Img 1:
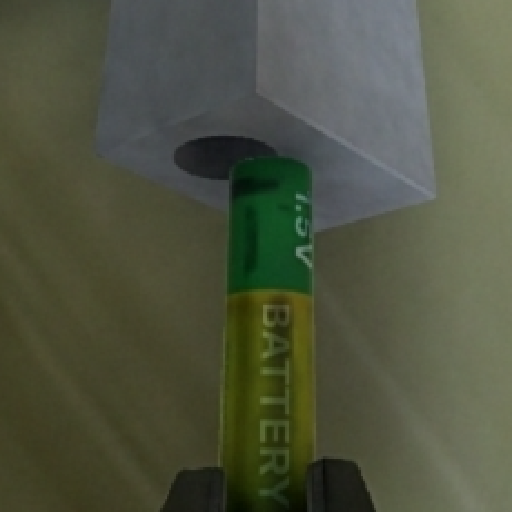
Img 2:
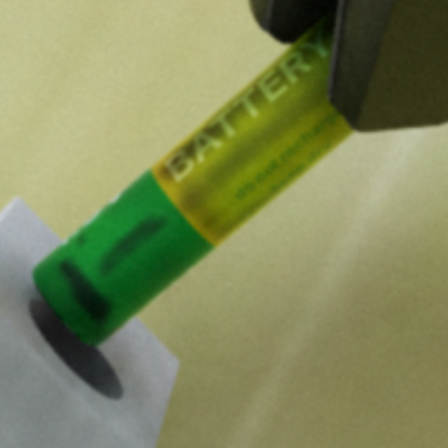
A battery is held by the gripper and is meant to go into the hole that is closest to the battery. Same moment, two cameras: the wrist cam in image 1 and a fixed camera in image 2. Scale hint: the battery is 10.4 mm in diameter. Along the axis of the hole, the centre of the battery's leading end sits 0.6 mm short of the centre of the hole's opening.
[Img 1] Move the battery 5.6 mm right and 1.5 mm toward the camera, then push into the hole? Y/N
No. That move goes the wrong way. Tilt the battery's back end 4 deg toward the camera, pivoting on its leading end. Move the battery 5.6 mm left and 1.5 mm toward the camera. Then guide it straight in.

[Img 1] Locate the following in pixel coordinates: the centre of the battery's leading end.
[271, 168]

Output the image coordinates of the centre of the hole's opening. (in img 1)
[226, 159]

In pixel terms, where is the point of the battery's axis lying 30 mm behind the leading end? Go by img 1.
[268, 430]

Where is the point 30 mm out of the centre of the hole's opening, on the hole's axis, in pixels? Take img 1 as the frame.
[217, 419]

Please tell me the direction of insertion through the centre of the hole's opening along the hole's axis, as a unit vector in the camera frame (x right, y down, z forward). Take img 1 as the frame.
[-0.01, -0.83, 0.55]

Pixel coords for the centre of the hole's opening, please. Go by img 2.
[76, 349]

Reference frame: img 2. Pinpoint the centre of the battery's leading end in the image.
[62, 310]

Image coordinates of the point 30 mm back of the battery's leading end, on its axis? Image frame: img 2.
[293, 113]

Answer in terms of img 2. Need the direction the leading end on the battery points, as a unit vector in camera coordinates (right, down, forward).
[-0.75, 0.62, 0.24]

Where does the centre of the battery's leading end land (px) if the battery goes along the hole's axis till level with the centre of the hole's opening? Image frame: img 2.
[58, 313]

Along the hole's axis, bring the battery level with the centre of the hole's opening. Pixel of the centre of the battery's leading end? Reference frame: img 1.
[271, 164]

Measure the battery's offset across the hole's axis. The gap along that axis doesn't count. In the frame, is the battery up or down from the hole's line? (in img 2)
It's up from the line in the frame.

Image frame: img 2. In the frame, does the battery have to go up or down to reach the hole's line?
It has to go down in the frame.
